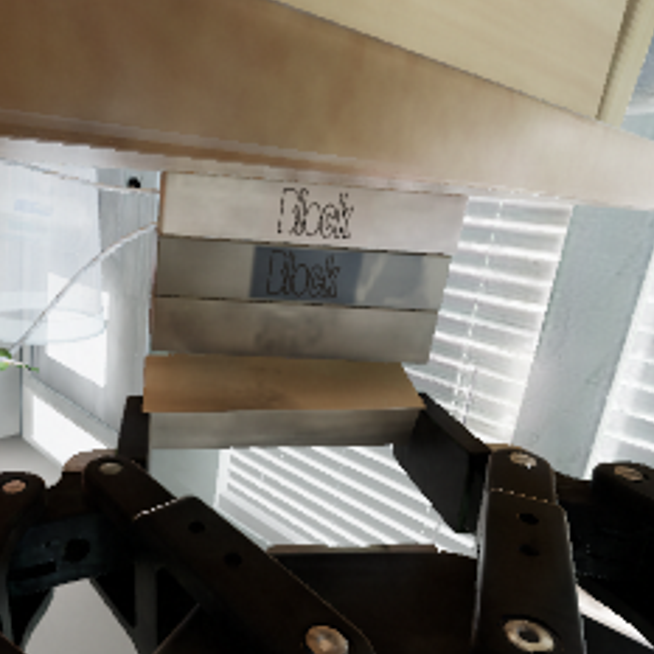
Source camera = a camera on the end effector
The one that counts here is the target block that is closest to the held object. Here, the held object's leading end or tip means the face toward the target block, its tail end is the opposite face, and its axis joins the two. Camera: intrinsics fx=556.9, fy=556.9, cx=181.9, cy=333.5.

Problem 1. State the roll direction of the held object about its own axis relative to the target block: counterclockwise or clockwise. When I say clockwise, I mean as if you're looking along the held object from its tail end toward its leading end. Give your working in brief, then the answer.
Across its leading end, its midline runs from (143, 381) to (410, 377)
Matched to the target block, that would run from (143, 385) to (407, 373)
So it's rolled about 3° counterclockwise
Final answer: counterclockwise

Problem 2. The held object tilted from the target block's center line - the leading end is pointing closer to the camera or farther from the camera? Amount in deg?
closer, 21°

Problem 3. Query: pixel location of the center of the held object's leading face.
(277, 379)

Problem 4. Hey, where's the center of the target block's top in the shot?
(281, 344)

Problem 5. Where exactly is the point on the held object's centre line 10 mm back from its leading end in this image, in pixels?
(274, 405)

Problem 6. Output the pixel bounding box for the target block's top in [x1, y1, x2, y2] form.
[146, 326, 430, 365]

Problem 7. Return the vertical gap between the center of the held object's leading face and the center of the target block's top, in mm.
8.8 mm

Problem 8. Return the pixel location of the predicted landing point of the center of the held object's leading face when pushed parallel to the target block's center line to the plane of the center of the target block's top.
(281, 349)
